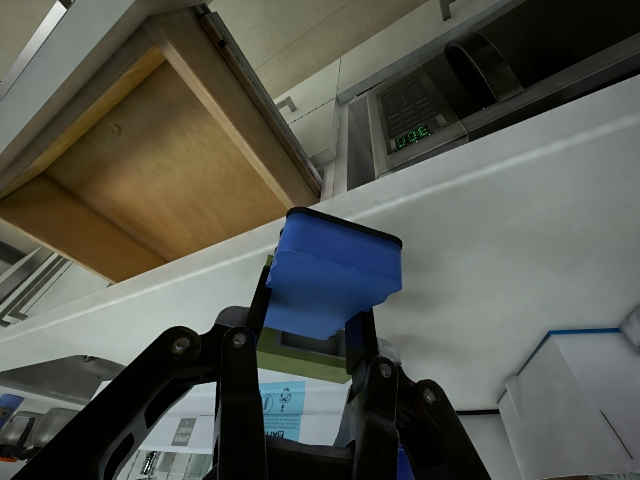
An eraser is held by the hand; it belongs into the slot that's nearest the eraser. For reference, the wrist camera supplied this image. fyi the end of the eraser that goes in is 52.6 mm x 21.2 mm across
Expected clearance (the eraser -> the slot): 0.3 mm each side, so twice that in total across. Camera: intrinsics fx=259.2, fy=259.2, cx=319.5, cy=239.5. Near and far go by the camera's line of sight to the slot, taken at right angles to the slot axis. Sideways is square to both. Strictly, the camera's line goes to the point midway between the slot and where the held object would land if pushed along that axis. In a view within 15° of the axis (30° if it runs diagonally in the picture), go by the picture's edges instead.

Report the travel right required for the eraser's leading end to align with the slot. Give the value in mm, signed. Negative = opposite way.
21.0

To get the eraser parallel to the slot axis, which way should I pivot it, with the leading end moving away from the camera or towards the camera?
Towards

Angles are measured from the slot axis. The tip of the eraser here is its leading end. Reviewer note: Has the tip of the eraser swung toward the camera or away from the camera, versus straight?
The tip has swung 8.3° away from the camera.

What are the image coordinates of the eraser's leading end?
[293, 318]

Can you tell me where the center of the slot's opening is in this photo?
[314, 337]

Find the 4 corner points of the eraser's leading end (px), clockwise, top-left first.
[265, 296], [325, 311], [321, 340], [257, 325]

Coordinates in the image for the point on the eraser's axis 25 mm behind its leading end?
[301, 307]

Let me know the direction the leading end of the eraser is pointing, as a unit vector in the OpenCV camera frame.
[-0.29, 0.52, 0.81]

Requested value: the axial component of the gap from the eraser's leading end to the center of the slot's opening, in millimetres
18.6

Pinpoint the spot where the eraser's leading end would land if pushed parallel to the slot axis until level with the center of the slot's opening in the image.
[288, 328]

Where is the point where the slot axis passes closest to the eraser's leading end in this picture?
[322, 327]
